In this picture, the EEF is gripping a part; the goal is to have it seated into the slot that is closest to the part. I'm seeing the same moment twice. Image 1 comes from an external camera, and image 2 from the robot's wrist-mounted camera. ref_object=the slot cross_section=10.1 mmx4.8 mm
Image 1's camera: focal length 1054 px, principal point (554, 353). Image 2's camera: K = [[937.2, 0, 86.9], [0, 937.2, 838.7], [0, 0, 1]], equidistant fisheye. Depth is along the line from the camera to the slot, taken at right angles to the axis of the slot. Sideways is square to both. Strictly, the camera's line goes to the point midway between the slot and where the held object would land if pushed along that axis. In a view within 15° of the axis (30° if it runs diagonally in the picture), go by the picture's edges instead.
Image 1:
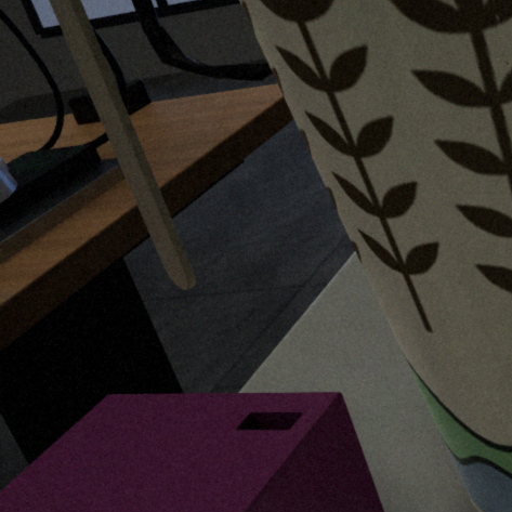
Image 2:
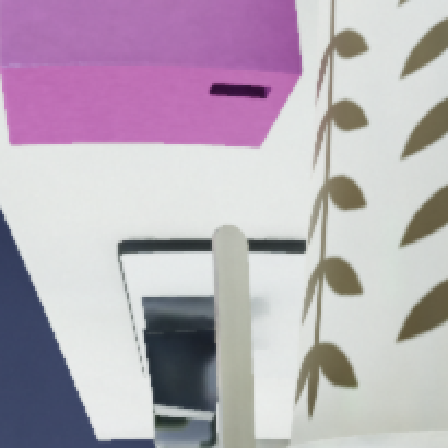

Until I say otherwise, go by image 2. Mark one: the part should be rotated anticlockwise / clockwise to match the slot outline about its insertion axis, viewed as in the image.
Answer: anticlockwise
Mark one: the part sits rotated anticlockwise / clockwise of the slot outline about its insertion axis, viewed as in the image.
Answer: clockwise
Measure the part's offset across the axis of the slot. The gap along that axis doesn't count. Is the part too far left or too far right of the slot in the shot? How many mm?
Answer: Left, 3.2 mm
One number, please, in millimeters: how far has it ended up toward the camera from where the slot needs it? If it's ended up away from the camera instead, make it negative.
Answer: -2.0 mm
